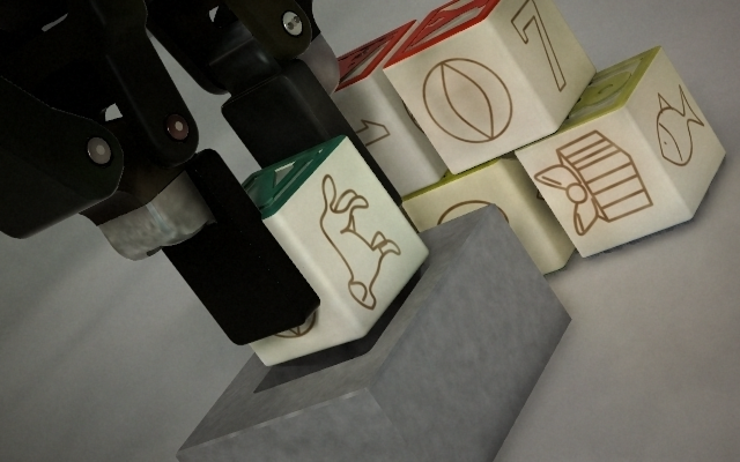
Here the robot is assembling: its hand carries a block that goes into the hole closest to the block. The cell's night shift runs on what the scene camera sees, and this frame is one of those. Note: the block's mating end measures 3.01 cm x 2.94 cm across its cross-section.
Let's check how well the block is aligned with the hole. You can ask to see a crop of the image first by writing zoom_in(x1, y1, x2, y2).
zoom_in(160, 120, 470, 430)
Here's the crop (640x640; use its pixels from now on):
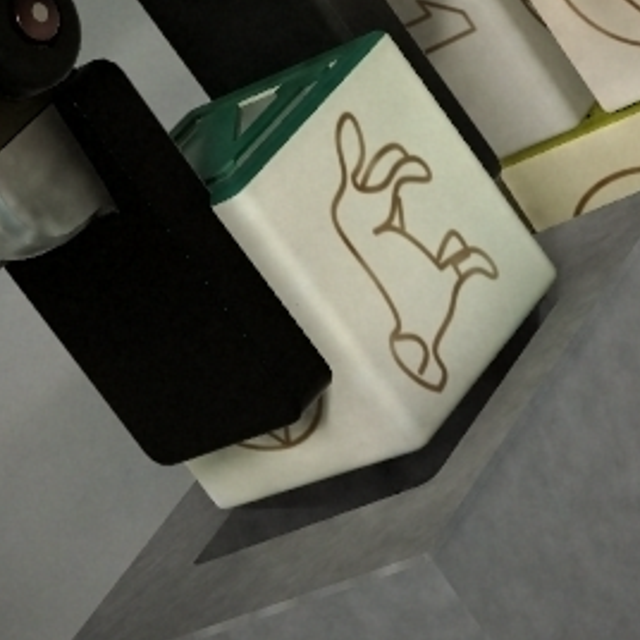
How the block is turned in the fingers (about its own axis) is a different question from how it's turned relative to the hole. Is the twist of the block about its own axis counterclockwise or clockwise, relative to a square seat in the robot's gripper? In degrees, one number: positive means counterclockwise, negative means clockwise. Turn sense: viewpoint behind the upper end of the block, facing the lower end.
0
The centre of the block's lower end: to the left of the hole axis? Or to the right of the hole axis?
right
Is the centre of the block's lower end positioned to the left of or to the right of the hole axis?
right
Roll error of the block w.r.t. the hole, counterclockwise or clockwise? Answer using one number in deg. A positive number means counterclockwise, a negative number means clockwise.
-5
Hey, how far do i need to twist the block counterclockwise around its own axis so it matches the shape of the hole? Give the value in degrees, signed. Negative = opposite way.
5
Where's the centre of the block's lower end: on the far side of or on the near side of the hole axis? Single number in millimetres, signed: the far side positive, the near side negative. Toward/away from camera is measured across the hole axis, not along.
5.6
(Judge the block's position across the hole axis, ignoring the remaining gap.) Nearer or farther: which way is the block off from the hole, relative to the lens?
Farther
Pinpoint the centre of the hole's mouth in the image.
(377, 430)
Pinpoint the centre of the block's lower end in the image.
(391, 394)
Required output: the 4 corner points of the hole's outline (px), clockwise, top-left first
(327, 385), (563, 293), (433, 481), (188, 568)
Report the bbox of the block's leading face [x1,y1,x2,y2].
[217, 272, 566, 516]
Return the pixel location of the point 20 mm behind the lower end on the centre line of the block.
(277, 234)
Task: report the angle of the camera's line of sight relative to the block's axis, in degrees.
73°
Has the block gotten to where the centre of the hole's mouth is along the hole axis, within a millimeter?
yes
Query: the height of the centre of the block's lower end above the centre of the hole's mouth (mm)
0.3 mm
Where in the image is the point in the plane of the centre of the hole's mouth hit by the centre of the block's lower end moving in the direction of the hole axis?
(393, 397)
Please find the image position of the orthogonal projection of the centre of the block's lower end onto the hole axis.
(375, 427)
